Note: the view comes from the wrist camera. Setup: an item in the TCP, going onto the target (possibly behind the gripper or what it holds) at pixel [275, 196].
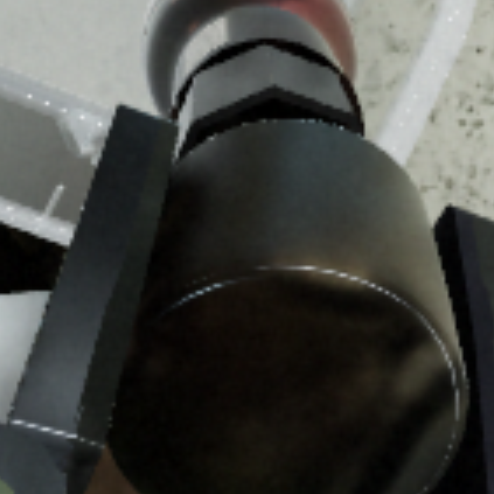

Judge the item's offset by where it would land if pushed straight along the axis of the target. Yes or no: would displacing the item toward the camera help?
Yes
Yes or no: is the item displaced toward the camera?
No
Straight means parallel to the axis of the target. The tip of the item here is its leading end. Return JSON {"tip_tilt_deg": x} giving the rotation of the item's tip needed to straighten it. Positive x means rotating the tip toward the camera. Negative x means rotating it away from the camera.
{"tip_tilt_deg": -10}
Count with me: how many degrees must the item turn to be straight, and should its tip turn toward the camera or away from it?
10 degrees, away from the camera.
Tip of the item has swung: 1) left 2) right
2
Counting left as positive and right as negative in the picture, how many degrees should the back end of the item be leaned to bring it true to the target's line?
-6°
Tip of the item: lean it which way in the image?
Left
